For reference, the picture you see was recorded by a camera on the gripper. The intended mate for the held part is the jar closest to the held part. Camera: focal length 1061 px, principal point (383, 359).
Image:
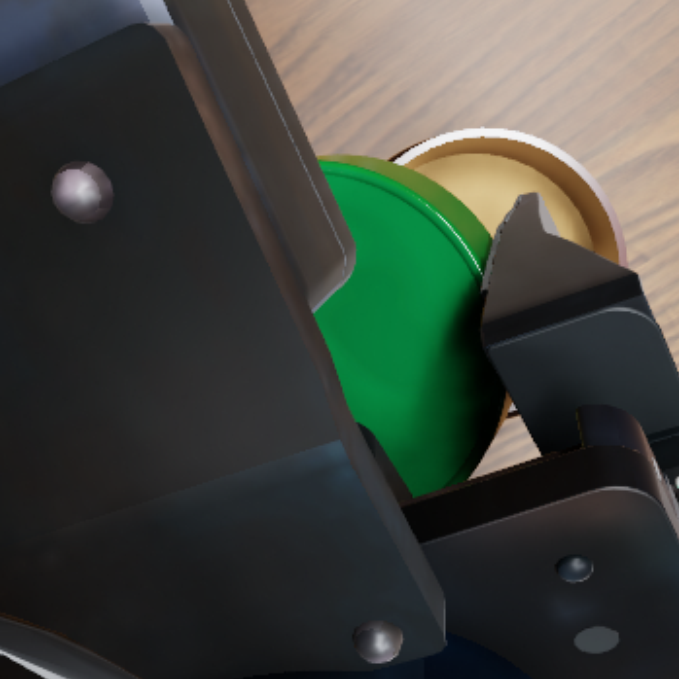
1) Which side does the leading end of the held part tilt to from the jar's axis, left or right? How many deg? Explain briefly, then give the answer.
Leading end at (343, 337)
10 mm back along its center line: (328, 347)
If it were straight, that would be at (343, 336)
The difference has a component of 15.0 px left
At about 5.77 px/mm, that's 15.0 / 5.77 = 2.6 mm
Its tail end leans asin(2.6 / 10) = 15° that way, so its leading end points right
Answer: 15° right
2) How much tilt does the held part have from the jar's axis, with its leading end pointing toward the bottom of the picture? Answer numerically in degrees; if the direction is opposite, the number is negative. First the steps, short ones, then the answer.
Leading end at (343, 337)
10 mm back along its center line: (328, 347)
If it were straight, that would be at (343, 336)
The difference has a component of 10.9 px toward the bottom of the picture
At about 5.77 px/mm, that's 10.9 / 5.77 = 1.9 mm
Its tail end leans asin(1.9 / 10) = 11° that way, so its leading end points toward the top of the picture
Answer: -11
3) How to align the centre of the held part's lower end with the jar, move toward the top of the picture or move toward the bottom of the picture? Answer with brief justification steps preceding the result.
Leading end at (343, 337), jar at (486, 270)
Gap along the axis ≈ 24.7 mm
Pushed straight on, it lands at (343, 338)
Its miss has a component of 67.6 px toward the bottom of the picture
Scale that way ≈ 4.85 px/mm
Offset = 67.6 / 4.85 = 13.9 mm
Answer: up
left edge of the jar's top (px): (343, 270)
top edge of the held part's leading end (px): (334, 154)
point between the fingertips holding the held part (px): (363, 293)
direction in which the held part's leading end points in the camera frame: [0.22, -0.20, 0.95]
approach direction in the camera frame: [-0.04, -0.01, 1.00]
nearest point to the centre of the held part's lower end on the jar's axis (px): (505, 261)
